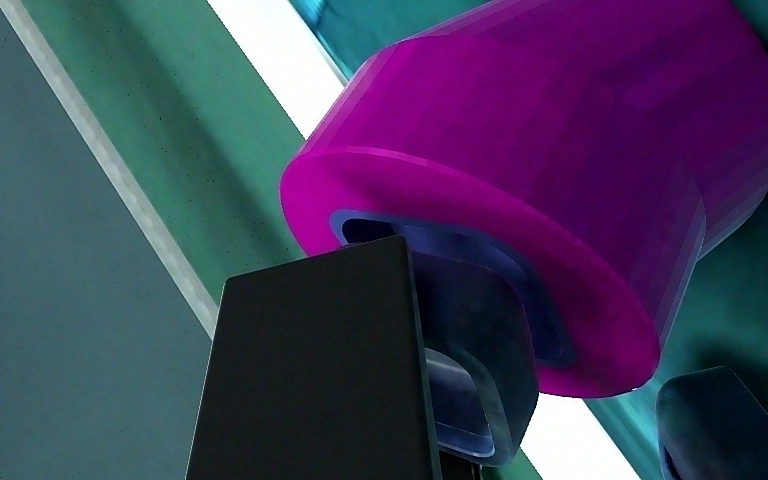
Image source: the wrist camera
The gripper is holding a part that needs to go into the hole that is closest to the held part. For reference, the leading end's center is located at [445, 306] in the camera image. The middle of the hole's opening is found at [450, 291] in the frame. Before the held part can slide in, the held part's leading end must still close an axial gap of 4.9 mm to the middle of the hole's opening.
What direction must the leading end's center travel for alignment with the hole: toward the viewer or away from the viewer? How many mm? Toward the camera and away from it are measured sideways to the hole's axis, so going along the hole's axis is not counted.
5.2 mm away
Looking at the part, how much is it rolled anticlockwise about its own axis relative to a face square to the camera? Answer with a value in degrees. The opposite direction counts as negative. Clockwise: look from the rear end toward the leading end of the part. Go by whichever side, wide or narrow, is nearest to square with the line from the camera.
29
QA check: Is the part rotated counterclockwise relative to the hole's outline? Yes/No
No
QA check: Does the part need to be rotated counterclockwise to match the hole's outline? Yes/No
Yes
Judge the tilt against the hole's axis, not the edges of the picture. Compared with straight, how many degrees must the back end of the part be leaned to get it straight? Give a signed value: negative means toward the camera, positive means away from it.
+9°
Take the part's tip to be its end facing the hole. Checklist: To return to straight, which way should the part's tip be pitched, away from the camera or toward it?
The tip should be pitched 9° toward the camera.
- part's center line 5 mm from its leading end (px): [430, 332]
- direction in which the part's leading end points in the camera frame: [0.46, -0.70, 0.55]
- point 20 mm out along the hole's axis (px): [391, 400]
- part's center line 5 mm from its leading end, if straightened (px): [430, 334]
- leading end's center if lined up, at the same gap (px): [436, 316]
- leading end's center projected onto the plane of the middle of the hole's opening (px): [459, 280]
